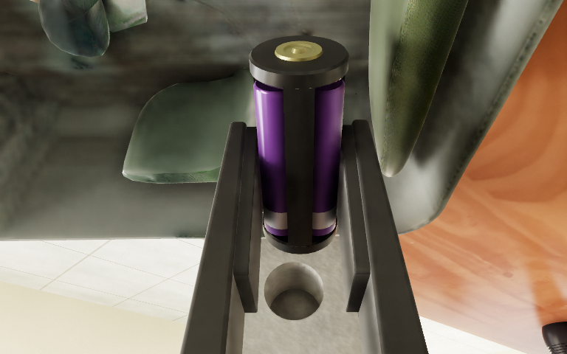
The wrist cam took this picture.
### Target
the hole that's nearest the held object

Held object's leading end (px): [299, 227]
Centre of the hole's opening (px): [293, 289]
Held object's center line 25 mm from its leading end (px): [299, 158]
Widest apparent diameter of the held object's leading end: 73 px
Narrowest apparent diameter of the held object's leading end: 52 px
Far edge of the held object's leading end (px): [298, 203]
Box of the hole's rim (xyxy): [264, 261, 323, 320]
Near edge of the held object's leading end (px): [301, 255]
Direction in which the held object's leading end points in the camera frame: [0.03, 0.79, 0.61]
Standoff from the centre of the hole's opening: 57.0 mm
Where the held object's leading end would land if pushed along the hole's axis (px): [300, 294]
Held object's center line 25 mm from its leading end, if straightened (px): [299, 178]
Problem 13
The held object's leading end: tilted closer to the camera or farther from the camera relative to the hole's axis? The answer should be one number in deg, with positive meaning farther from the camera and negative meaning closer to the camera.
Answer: -17
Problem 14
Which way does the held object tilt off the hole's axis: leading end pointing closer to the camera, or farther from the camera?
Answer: Closer
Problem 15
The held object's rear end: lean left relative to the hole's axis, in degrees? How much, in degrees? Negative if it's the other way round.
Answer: -1
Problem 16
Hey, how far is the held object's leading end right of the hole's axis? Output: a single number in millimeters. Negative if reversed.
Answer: +2.8
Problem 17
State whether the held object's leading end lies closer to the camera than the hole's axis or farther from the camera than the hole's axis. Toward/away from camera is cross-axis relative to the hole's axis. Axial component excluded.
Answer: Closer
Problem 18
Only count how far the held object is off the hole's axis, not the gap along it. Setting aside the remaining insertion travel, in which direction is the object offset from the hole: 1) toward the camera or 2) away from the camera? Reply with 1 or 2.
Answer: 1
